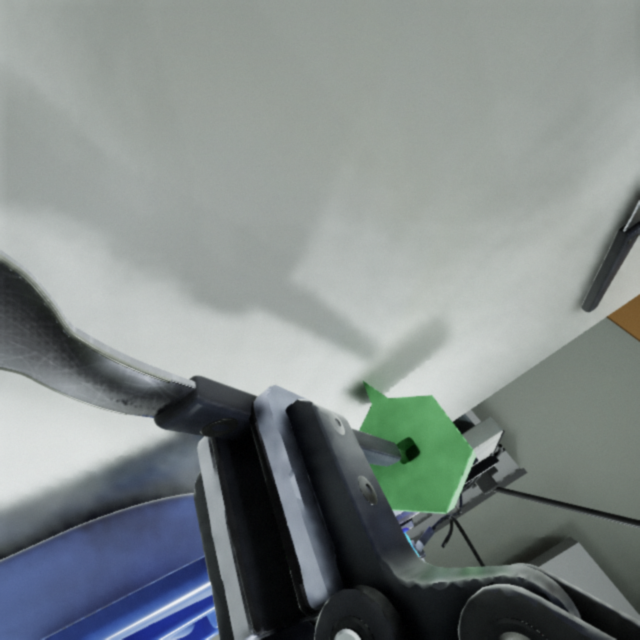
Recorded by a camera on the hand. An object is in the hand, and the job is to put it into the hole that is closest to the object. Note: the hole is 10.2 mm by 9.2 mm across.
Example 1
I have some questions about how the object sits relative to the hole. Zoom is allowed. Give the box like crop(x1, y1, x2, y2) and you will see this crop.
crop(340, 400, 440, 500)
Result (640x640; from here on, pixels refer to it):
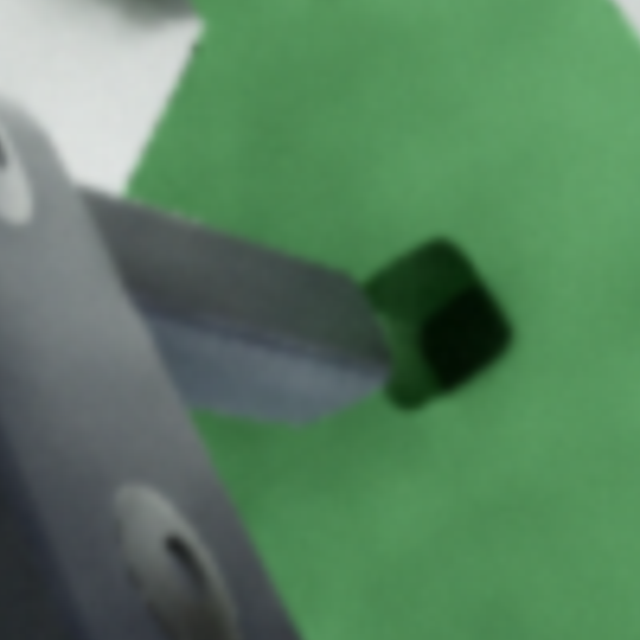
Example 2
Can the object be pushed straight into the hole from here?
No. Tilt the object's back end 7° right and 2° down in the image, pivoting on its leading end. Turn it 6° counterclockwise, as seen from its back end. Move the object 5.1 mm right and 2.2 mm up in the image. Then slide it straight in.
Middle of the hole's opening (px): [424, 323]
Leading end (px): [331, 351]
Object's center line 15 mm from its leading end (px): [245, 328]
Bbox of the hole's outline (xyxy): [343, 239, 512, 409]
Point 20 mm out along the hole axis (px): [360, 300]
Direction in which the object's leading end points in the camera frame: [0.52, 0.40, 0.75]
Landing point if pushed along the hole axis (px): [355, 358]
